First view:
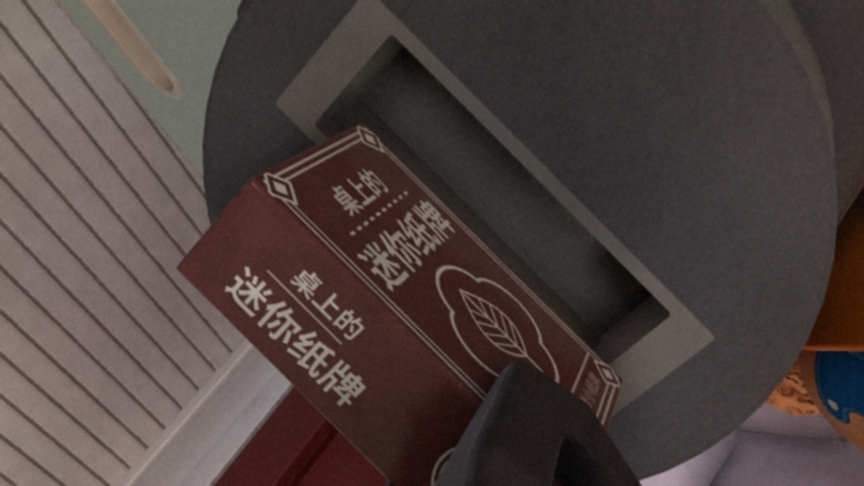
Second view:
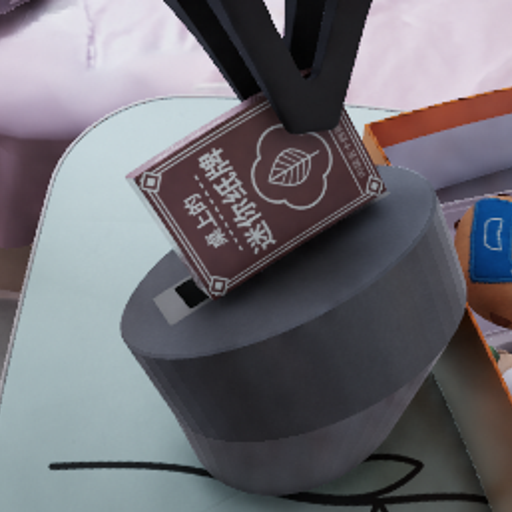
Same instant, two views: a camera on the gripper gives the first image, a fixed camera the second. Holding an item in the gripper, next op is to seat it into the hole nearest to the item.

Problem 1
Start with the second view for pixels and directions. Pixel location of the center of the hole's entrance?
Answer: (268, 245)
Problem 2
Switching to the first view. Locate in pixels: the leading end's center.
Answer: (456, 286)
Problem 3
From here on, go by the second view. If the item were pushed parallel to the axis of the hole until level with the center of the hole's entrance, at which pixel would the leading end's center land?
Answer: (296, 246)
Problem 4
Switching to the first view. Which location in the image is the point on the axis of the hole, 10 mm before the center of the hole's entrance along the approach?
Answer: (470, 237)
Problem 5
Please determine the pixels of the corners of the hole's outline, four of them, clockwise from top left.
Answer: (391, 33), (672, 314), (578, 388), (313, 124)
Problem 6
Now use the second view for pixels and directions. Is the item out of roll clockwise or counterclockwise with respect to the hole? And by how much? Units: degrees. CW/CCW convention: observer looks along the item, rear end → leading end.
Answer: Counterclockwise, 1°
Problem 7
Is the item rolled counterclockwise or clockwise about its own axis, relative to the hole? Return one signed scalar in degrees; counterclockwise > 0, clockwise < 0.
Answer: 1
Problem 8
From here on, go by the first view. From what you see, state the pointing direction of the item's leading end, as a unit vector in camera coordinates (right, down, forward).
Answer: [0.30, -0.29, 0.91]
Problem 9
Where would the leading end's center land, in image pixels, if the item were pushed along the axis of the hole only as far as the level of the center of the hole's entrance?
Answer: (461, 279)
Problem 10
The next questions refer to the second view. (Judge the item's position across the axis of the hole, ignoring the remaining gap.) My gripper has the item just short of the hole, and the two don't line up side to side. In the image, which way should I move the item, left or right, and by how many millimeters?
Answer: Left, 7.3 mm
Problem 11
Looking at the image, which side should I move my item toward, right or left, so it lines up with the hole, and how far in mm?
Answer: Left, 7.3 mm
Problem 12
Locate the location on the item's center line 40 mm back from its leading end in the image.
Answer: (222, 121)
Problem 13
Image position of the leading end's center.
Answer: (292, 238)
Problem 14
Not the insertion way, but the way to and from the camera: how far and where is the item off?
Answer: 10.7 mm too close to the camera
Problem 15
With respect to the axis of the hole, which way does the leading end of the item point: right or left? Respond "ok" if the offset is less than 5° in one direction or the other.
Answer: ok
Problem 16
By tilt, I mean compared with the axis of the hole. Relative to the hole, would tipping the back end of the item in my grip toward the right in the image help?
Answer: Yes
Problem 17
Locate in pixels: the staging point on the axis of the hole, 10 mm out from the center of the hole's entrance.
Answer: (254, 218)
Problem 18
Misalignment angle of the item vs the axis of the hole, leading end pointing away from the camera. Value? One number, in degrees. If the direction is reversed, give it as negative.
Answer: -4
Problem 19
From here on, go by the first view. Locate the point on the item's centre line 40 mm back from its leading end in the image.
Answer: (375, 381)
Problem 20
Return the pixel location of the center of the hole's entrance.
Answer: (488, 217)
